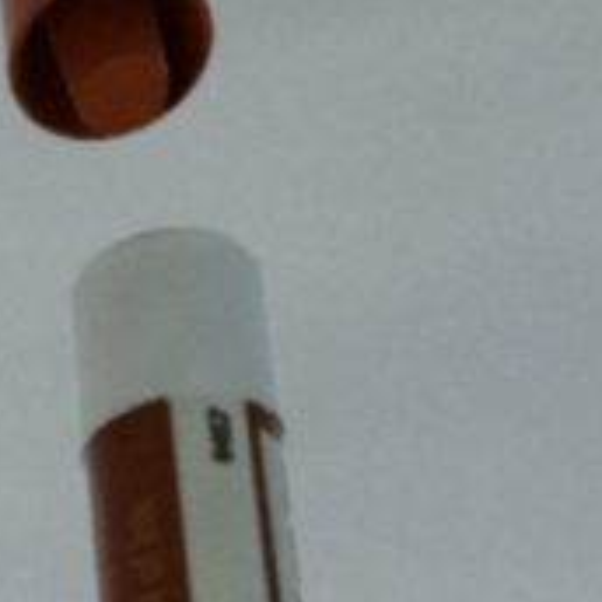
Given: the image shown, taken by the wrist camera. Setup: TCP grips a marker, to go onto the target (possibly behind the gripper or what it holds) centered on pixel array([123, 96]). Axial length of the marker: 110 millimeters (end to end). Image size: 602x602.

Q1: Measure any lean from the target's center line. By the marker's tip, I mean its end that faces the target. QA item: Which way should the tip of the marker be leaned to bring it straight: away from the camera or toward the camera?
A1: The tip should be leaned 8° away from the camera.
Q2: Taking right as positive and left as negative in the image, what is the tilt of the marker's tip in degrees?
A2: 9°
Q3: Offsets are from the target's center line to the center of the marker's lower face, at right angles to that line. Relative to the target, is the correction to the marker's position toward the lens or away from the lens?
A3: Toward the lens
